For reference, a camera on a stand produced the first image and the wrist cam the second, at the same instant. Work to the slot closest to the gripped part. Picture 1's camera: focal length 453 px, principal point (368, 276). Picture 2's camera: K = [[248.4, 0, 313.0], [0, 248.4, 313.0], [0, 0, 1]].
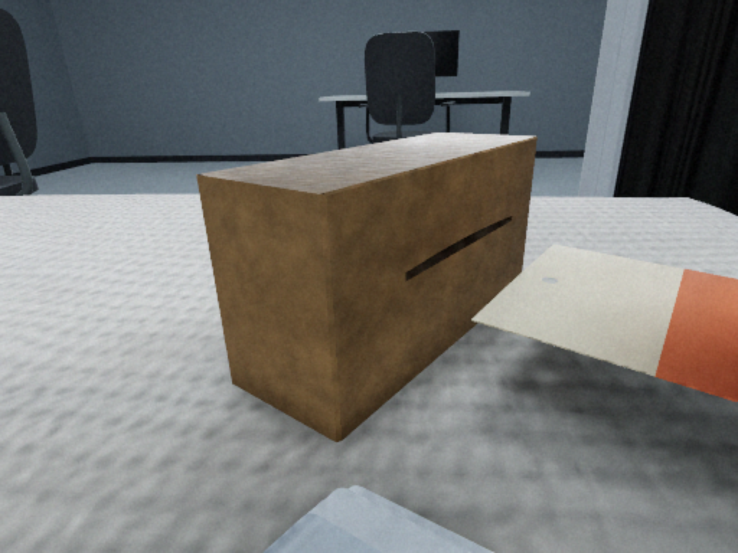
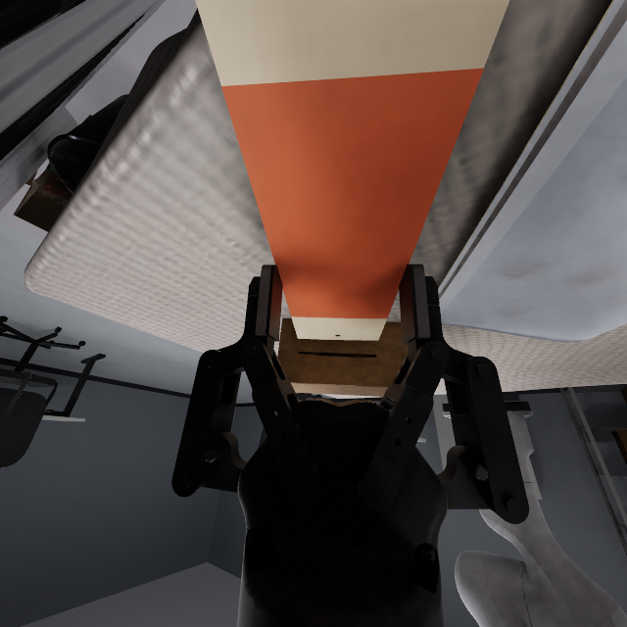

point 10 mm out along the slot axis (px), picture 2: (337, 351)
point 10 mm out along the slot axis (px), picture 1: (498, 246)
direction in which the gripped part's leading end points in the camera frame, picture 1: [-0.80, -0.24, 0.55]
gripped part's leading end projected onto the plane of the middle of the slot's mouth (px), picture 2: (336, 346)
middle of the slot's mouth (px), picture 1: (468, 240)
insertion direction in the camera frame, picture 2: [0.04, 0.47, 0.88]
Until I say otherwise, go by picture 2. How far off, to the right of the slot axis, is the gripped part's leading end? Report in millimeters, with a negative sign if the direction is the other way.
-1
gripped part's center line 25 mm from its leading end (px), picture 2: (338, 325)
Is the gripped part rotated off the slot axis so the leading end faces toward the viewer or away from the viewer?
toward
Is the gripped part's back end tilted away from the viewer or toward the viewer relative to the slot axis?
away
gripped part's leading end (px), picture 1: (520, 274)
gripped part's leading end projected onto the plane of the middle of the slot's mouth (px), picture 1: (467, 263)
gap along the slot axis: 17 mm
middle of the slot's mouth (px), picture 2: (336, 354)
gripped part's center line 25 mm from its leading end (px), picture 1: (611, 297)
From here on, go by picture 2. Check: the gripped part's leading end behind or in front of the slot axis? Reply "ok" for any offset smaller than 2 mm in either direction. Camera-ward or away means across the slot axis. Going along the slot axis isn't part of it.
behind
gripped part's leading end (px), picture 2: (337, 339)
